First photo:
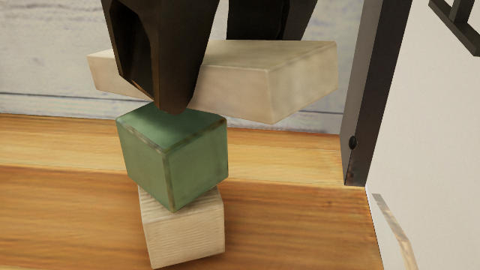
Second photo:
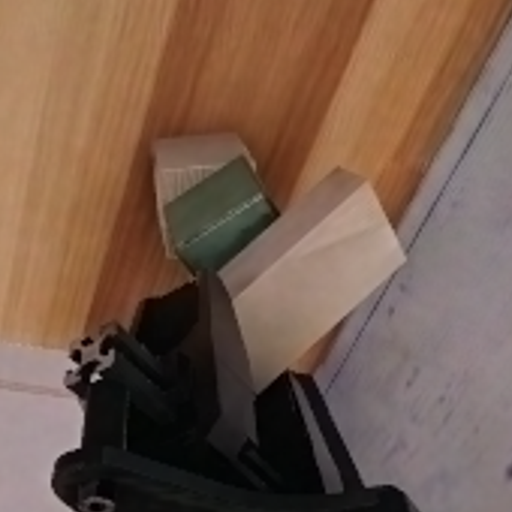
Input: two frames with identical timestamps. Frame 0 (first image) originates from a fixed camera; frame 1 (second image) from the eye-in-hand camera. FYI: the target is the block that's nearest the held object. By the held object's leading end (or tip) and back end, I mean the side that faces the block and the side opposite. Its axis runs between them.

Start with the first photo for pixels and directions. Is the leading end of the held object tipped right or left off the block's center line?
Right
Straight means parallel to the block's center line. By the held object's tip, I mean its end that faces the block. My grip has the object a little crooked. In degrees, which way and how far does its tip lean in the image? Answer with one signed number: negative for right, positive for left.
-5.8°
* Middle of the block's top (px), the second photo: (244, 258)
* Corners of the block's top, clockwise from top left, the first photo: (112, 117), (176, 88), (229, 117), (163, 154)
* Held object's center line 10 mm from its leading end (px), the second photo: (253, 331)
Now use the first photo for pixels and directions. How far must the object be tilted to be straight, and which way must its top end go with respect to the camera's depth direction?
14.5 degrees, top end toward the camera
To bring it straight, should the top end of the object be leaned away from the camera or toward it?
Lean it 14.5 degrees toward the camera.
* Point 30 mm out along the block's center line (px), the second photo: (271, 318)
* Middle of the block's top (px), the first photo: (170, 117)
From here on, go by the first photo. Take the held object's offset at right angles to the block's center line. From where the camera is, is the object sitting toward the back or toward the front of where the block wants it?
front
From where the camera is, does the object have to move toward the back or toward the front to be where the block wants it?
back
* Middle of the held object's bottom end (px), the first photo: (198, 89)
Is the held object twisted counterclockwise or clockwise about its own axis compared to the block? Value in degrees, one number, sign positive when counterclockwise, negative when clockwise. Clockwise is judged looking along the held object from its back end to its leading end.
1.1
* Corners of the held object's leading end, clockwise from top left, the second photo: (75, 397), (337, 164), (376, 241), (144, 451)
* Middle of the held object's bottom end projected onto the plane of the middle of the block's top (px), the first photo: (200, 121)
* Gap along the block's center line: 13 mm
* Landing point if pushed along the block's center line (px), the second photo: (227, 290)
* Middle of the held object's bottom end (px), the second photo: (236, 314)
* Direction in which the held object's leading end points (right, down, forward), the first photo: [0.14, 0.92, 0.38]
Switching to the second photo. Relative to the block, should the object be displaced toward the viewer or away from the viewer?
Toward the viewer
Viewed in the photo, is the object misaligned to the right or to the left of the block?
Left
